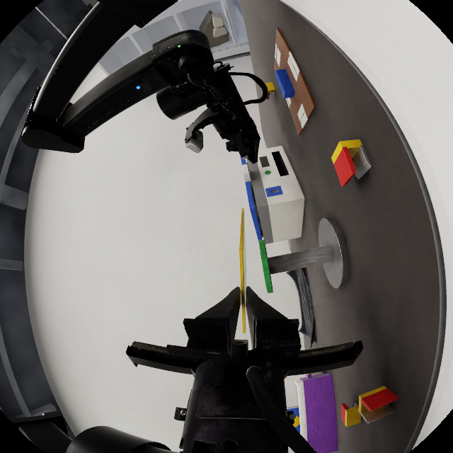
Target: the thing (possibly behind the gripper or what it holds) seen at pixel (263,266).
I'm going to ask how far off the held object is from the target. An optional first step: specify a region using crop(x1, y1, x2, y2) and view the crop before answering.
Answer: crop(150, 150, 360, 360)
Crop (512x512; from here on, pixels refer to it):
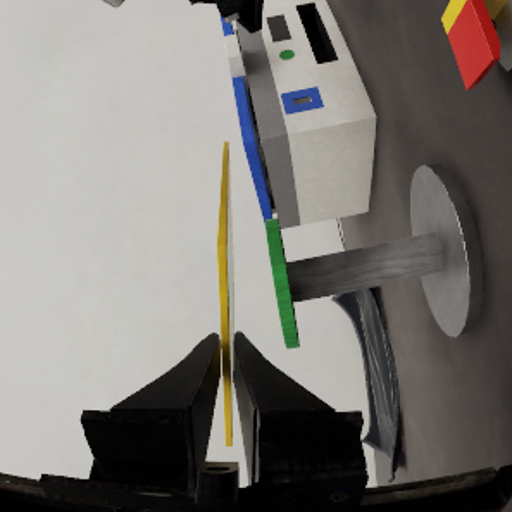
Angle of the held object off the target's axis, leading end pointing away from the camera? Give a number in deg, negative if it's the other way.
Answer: 6
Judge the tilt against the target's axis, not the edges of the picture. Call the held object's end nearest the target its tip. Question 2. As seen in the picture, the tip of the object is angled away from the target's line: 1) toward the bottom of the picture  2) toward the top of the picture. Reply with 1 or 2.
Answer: 1
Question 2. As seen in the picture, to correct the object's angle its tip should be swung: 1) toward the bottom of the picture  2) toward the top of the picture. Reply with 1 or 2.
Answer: 2
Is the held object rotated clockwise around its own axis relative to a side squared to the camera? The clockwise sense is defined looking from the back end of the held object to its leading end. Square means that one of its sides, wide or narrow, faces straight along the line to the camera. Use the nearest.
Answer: Yes
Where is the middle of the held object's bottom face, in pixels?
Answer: [231, 274]
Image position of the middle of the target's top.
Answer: [276, 284]
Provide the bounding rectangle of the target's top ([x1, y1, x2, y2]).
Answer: [265, 221, 287, 349]
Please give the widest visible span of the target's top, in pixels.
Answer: 130 px
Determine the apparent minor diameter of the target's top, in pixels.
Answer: 5 px
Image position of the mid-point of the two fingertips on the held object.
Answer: [227, 336]
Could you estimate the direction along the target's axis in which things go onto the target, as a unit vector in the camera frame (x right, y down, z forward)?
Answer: [0.96, -0.19, -0.18]
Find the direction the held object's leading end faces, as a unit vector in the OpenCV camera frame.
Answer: [0.99, -0.04, -0.11]
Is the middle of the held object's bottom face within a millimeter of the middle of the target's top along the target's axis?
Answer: No
